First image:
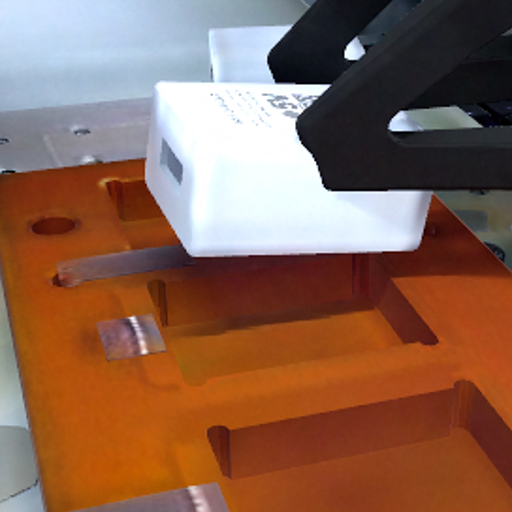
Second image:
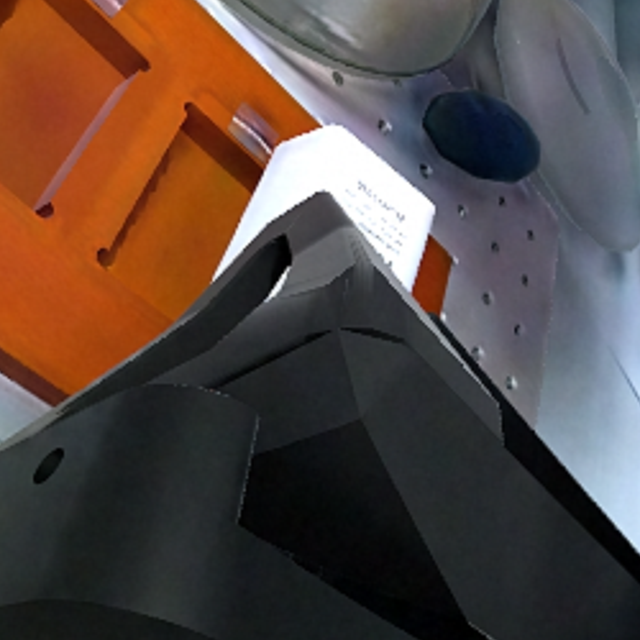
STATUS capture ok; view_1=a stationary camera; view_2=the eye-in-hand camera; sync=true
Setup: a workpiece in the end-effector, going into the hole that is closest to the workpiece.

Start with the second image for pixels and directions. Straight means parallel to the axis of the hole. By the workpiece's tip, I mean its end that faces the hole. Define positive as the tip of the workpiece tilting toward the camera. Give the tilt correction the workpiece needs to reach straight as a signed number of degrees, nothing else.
9
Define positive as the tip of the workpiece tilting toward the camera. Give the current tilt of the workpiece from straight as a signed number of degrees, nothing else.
-9
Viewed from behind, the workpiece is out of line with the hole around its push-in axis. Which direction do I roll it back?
Clockwise
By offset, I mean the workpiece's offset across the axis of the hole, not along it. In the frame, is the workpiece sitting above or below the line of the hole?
Below
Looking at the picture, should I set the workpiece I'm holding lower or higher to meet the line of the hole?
higher
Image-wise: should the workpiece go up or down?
Up
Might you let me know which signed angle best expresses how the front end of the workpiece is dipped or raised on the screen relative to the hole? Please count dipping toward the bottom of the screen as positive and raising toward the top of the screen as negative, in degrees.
-5°
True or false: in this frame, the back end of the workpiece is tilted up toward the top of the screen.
False
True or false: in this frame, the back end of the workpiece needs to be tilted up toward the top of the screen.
True
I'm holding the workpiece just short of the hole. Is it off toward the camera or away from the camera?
It's off away from the camera.
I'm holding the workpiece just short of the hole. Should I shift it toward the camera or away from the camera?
I should shift it toward the camera.
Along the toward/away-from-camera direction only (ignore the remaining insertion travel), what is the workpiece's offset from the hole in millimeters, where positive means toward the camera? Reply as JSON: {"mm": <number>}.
{"mm": -8}
